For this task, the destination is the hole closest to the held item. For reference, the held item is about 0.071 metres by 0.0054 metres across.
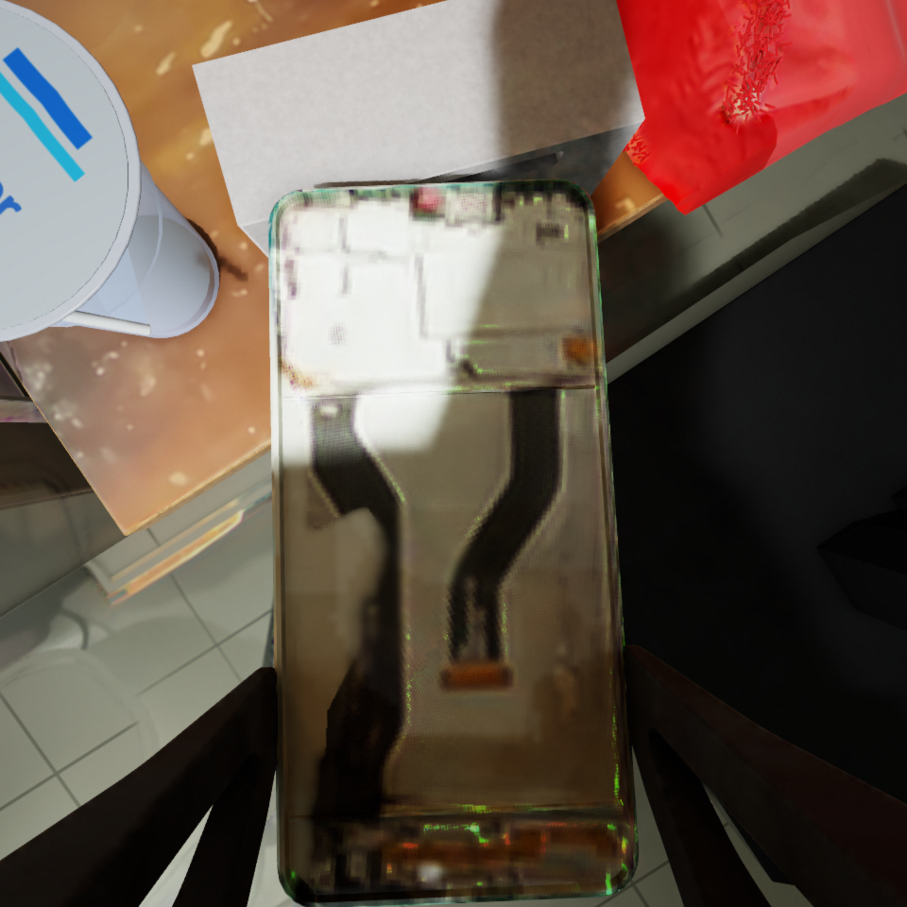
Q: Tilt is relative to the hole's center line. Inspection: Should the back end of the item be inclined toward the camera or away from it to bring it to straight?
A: The back end should be inclined 8.9° away from the camera.
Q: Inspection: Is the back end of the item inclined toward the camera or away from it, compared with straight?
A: The back end is inclined 8.9° toward the camera.
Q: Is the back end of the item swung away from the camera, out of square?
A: No
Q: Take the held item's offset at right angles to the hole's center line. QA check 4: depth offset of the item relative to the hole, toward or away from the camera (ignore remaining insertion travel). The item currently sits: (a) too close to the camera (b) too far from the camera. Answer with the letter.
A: a
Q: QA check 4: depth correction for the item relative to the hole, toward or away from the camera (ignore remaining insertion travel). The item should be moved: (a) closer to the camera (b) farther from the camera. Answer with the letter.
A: b
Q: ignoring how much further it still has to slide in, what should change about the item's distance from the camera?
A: make it farther
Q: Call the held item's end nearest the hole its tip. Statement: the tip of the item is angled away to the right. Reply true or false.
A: true
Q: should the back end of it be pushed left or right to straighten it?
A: right
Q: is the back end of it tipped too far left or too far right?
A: left
